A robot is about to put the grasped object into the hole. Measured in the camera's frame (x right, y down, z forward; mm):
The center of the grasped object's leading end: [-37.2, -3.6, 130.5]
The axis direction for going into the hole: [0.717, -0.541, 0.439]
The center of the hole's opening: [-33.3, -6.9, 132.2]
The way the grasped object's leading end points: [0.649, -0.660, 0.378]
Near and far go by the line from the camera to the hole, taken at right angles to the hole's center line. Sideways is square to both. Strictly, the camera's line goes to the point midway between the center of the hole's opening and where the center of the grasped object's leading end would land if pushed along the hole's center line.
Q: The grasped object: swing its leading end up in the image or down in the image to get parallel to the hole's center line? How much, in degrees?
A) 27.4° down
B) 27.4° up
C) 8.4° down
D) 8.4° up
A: C
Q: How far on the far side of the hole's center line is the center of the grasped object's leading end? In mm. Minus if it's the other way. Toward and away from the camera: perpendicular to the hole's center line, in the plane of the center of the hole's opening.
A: 1
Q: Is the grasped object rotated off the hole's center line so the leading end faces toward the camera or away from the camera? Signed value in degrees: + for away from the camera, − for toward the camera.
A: -2.0
